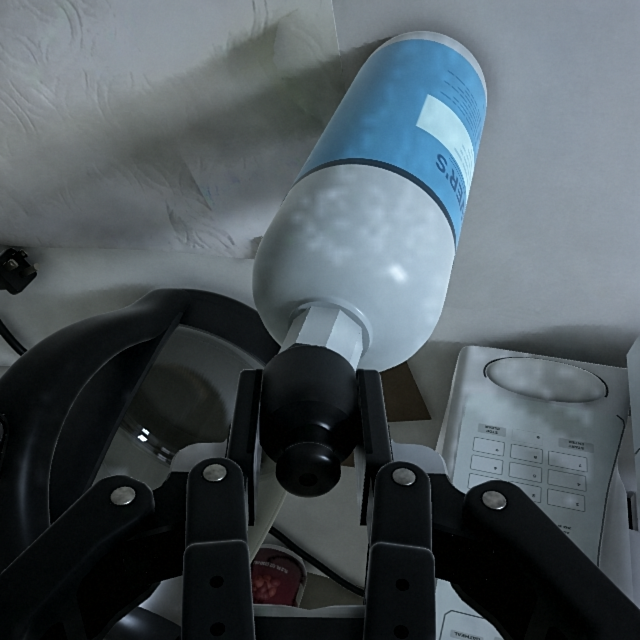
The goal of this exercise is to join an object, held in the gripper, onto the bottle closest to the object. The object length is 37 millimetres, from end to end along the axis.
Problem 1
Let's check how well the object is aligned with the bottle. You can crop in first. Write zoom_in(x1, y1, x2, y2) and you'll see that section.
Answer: zoom_in(170, 310, 390, 530)
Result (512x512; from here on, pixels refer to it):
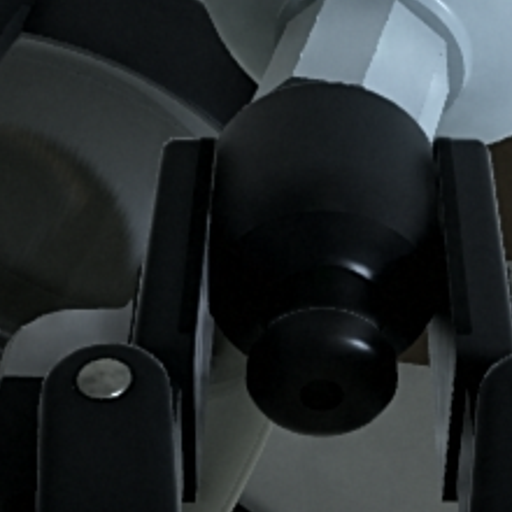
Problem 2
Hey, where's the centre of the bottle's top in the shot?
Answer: [334, 142]
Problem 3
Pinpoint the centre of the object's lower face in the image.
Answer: [323, 171]
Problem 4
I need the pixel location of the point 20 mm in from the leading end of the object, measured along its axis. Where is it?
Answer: [322, 283]
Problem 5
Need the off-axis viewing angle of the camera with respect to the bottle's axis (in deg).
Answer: 49
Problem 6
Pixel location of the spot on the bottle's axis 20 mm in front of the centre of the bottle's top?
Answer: [286, 265]
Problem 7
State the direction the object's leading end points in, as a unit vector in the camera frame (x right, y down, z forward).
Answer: [-0.01, -0.54, 0.84]
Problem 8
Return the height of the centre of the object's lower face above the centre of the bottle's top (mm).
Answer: 4.8
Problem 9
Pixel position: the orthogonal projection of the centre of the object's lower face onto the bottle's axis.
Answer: [323, 170]
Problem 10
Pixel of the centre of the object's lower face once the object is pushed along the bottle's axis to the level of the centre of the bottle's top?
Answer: [334, 143]
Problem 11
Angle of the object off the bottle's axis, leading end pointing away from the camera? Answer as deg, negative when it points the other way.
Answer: 14
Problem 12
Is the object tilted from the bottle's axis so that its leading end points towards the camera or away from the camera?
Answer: away
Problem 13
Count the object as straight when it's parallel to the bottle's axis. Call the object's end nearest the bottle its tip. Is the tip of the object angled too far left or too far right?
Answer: Too far left
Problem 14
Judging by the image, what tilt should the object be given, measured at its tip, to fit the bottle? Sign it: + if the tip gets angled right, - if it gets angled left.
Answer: 13°
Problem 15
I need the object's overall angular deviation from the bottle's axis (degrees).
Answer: 19
